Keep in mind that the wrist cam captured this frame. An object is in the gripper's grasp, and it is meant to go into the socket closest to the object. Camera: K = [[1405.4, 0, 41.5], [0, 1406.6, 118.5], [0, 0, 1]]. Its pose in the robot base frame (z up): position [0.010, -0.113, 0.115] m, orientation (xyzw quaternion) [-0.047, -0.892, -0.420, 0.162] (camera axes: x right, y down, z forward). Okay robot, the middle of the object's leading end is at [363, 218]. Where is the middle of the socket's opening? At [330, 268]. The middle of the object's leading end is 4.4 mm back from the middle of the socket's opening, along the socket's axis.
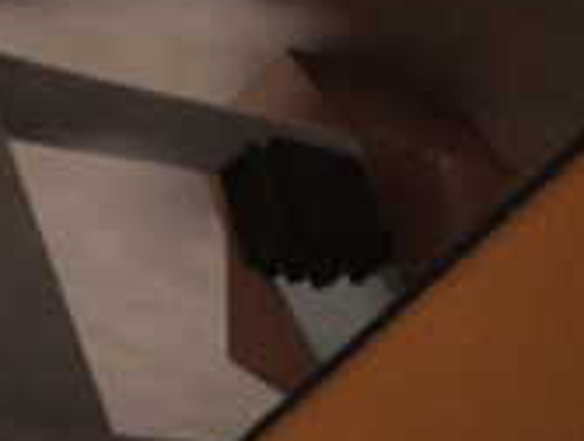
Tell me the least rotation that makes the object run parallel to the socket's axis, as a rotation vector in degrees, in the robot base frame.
[-3, -4, -5]
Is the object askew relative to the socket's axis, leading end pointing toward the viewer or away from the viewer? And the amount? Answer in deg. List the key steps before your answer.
If it were straight, the object would be seen about 36° from end-on
It's seen about 43° from end-on
Its rear end leans 43 - 36 = 7° away from the viewer, so its leading end points toward the viewer
=> 7 degrees toward
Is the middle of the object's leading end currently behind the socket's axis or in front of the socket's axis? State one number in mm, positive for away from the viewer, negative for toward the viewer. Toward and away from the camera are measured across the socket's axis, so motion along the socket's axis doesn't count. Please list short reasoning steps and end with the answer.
Leading end at [363, 218], socket at [330, 268]
Gap along the axis ≈ 4.4 mm
Pushed straight in, it lands at [384, 223]
Its miss has a component of 42.5 px toward the viewer
Scale that way ≈ 6.36 px/mm
Offset = 42.5 / 6.36 = 6.7 mm
=> -6.7
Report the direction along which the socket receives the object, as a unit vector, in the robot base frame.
[-0.82, 0.58, 0.00]
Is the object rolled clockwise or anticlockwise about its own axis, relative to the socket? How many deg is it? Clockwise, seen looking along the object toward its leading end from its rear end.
7 degrees clockwise
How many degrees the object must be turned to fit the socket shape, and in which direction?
7° counterclockwise
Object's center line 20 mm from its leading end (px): [248, 191]
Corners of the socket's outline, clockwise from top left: [256, 244], [340, 168], [414, 295], [321, 370]
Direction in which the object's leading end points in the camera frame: [0.81, 0.20, 0.55]
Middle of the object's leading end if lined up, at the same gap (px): [310, 264]
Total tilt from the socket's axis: 7 degrees
